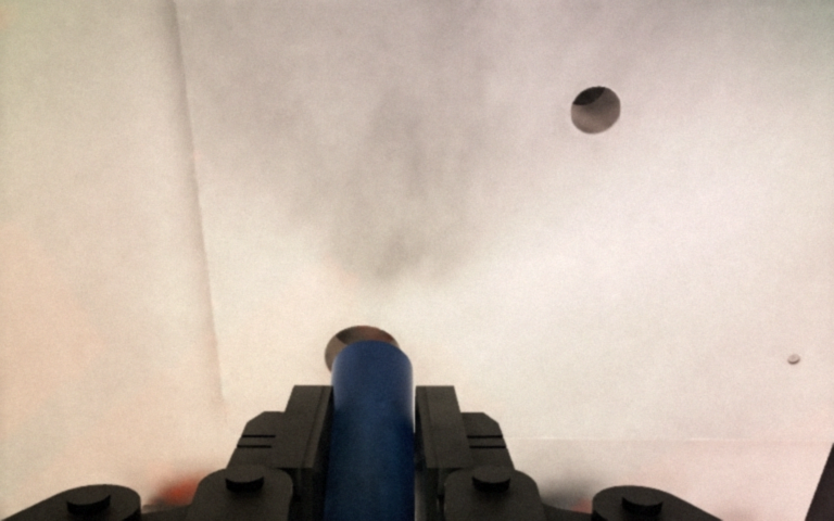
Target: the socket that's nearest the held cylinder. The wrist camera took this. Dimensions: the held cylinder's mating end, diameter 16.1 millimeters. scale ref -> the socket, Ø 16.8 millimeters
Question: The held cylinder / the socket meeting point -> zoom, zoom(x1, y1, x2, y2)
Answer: zoom(100, 31, 590, 521)
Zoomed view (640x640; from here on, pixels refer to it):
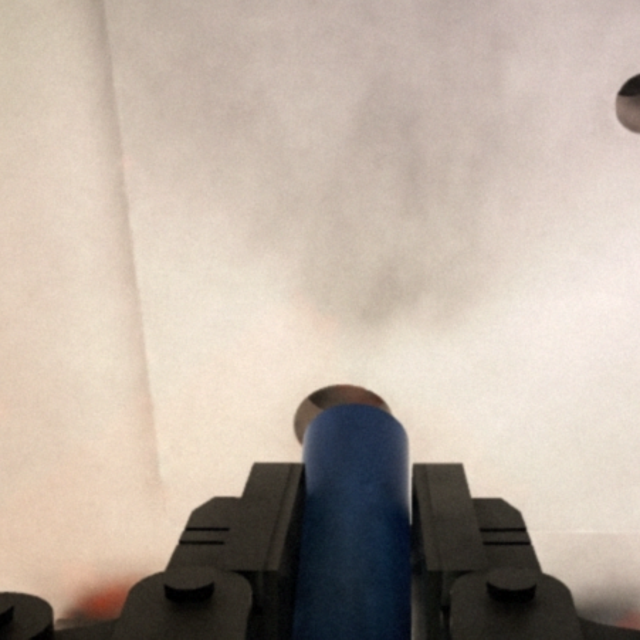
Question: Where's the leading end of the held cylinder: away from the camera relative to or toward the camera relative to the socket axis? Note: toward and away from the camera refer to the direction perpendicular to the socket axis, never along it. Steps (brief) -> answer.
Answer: Leading end at [356, 441], socket at [344, 425]
Gap along the axis ≈ 17.2 mm
Pushed straight in, it lands at [359, 374]
Its miss has a component of 51.7 px toward the camera
Scale that way ≈ 4.83 px/mm
Offset = 51.7 / 4.83 = 10.7 mm
=> toward
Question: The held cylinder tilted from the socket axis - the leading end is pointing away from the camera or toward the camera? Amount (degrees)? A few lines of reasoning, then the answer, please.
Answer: Leading end at [356, 441]
30 mm back along its center line: [349, 598]
If it were straight, that would be at [349, 589]
The difference has a component of 9.5 px away from the camera
At about 5.52 px/mm, that's 9.5 / 5.52 = 1.7 mm
Its rear end leans asin(1.7 / 30) = 3° that way, so its leading end points toward the camera
=> toward, 3°
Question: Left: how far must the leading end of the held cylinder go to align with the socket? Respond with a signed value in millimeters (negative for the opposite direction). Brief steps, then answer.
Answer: Leading end at [356, 441], socket at [344, 425]
Gap along the axis ≈ 17.2 mm
Pushed straight in, it lands at [359, 374]
Its miss has a component of 12.6 px right
Scale that way ≈ 6.04 px/mm
Offset = 12.6 / 6.04 = 2.1 mm
=> 2.1
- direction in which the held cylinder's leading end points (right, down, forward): [-0.01, -0.58, 0.82]
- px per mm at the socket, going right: 6.0
